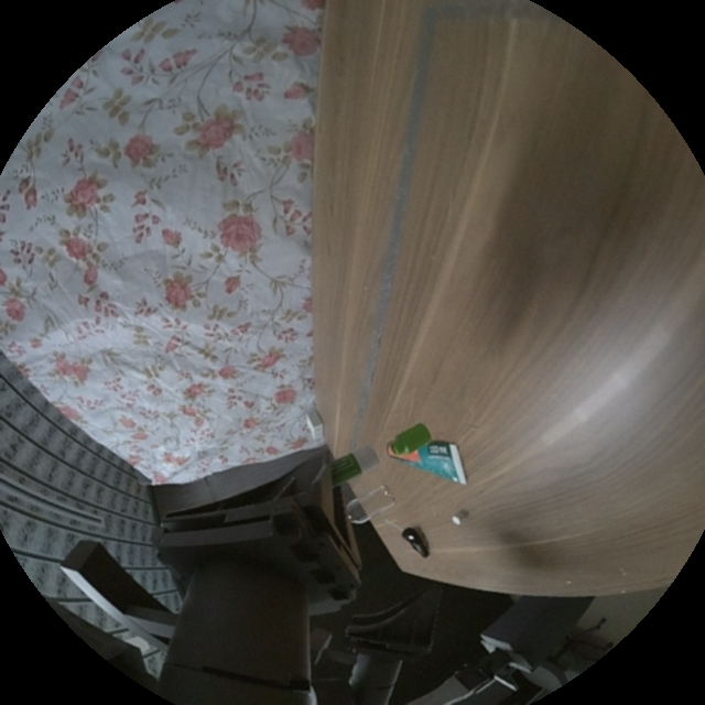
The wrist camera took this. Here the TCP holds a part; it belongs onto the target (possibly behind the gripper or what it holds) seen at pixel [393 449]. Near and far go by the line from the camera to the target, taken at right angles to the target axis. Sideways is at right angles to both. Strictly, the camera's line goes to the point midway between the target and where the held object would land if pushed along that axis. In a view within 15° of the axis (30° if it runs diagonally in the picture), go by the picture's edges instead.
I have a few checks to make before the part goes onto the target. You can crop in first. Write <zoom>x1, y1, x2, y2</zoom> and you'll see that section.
<zoom>310, 400, 430, 520</zoom>
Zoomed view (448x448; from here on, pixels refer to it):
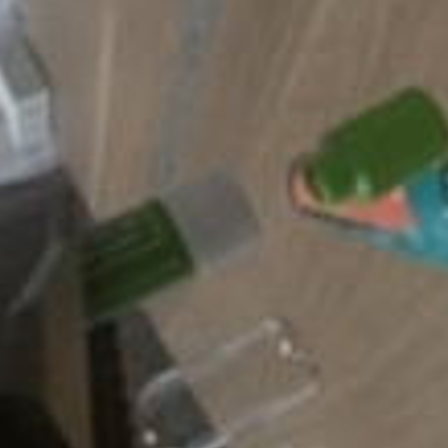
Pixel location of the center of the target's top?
(314, 187)
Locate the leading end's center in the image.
(241, 204)
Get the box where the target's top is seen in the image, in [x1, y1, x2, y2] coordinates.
[299, 162, 330, 211]
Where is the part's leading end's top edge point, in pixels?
(220, 164)
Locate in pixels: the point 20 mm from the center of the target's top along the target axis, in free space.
(223, 234)
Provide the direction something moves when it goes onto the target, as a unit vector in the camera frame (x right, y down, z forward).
[0.88, -0.32, 0.37]
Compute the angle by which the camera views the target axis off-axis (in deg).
69.0°
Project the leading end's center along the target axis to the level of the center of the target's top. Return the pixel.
(295, 175)
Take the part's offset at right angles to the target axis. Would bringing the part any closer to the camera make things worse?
No
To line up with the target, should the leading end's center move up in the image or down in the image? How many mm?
Down, 4 mm
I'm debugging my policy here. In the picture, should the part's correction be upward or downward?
Downward
